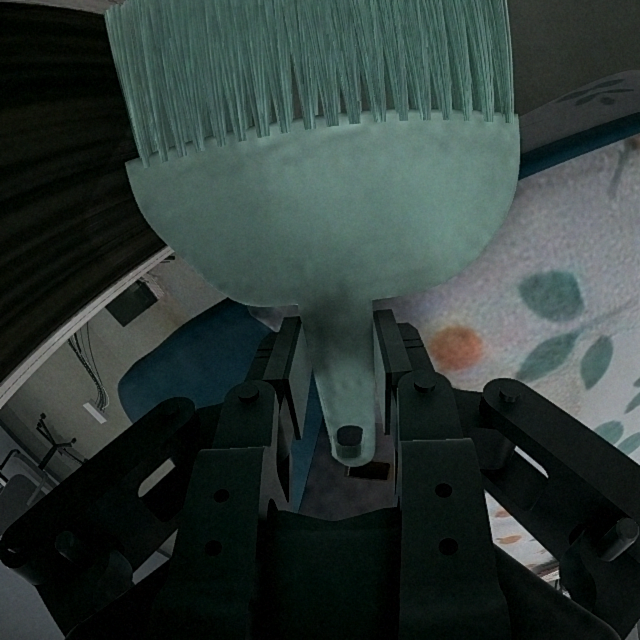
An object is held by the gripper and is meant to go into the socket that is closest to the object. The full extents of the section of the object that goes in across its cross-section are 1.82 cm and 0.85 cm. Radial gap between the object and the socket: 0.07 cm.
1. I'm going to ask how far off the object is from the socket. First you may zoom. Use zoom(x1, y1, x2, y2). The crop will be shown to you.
zoom(270, 360, 430, 520)
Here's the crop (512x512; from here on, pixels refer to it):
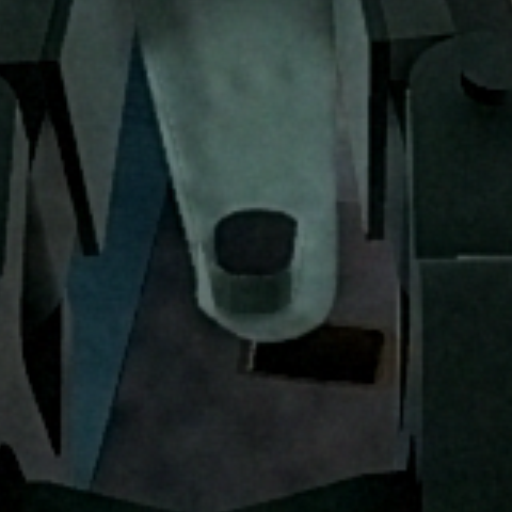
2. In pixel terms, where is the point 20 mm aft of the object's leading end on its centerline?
[264, 229]
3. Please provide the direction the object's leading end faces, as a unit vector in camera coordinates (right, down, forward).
[0.13, 0.88, 0.46]
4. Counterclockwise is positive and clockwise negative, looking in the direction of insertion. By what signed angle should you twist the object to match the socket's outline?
-7°
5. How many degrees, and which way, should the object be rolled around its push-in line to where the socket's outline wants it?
7° clockwise.
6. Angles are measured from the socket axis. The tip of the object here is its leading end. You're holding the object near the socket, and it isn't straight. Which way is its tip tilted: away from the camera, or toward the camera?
toward
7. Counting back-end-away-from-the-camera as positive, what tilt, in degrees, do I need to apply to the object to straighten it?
-4 degrees
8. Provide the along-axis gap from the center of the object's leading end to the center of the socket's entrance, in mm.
8.2 mm
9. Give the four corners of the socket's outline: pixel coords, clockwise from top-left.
[257, 316], [386, 330], [382, 385], [248, 371]
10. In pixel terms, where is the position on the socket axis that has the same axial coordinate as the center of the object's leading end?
[324, 322]
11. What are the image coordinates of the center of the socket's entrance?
[318, 351]
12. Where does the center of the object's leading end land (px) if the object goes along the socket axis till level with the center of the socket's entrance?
[270, 352]
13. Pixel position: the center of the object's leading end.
[273, 323]
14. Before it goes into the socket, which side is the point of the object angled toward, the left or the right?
It's angled toward the right.
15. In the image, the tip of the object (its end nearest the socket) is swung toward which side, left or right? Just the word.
right
